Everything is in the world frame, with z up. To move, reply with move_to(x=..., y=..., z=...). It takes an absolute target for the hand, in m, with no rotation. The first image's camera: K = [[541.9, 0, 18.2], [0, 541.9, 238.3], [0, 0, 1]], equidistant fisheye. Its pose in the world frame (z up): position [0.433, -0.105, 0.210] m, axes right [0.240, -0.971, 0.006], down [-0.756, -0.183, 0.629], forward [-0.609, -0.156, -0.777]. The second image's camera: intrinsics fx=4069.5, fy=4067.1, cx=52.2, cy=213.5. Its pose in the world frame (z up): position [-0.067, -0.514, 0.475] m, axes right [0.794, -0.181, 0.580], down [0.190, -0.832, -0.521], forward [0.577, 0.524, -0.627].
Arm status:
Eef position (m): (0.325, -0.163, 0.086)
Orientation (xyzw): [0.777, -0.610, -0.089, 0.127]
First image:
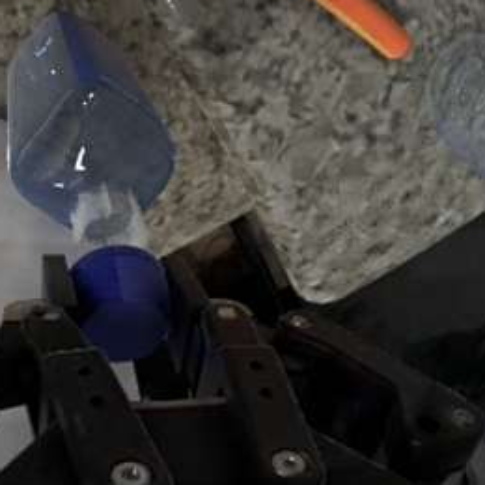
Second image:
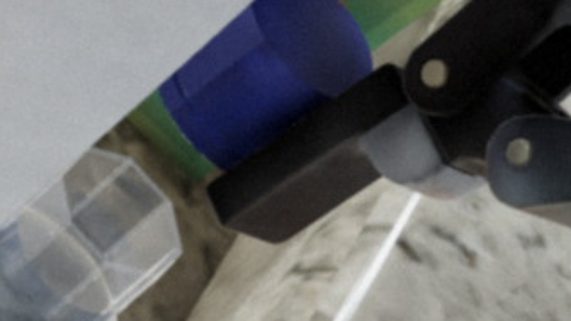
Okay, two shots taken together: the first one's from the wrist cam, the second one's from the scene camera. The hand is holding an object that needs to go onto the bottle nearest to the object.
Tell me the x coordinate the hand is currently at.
0.325 m
